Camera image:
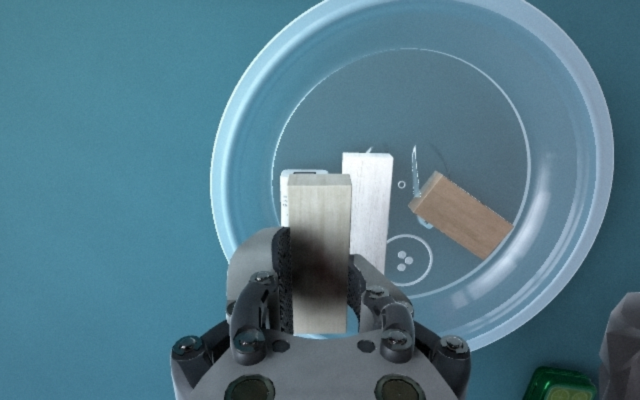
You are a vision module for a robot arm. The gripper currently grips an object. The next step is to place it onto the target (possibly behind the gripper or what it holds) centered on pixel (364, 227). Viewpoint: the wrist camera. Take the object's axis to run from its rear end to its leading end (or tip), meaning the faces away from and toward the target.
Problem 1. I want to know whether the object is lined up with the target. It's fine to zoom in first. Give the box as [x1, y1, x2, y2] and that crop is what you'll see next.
[200, 80, 470, 350]
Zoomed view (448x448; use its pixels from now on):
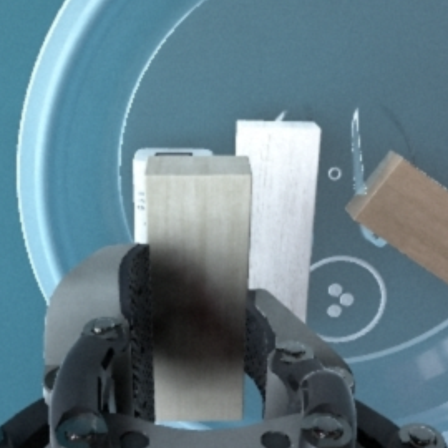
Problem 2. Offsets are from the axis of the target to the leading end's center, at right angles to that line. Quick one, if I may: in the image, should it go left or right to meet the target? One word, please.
right
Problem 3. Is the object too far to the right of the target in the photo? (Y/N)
N
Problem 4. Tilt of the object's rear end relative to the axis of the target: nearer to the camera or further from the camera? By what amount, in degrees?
Further, 9 degrees
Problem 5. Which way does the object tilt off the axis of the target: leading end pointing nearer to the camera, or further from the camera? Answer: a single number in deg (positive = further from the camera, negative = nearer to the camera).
-9
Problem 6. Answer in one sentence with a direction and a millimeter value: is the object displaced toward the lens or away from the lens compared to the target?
It is displaced 6 mm toward the lens.
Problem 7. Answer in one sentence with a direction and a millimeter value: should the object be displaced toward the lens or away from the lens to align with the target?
It should be displaced 6 mm away from the lens.
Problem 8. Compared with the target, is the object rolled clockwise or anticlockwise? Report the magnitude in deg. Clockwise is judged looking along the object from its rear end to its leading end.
Anticlockwise, 1 degree
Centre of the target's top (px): (273, 244)
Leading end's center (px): (198, 284)
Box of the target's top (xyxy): [229, 126, 322, 350]
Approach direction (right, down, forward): [0.00, -0.30, 0.96]
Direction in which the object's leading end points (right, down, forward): [-0.01, -0.44, 0.90]
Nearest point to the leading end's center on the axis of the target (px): (286, 287)
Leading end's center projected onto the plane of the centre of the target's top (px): (197, 242)
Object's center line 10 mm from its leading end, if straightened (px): (198, 298)
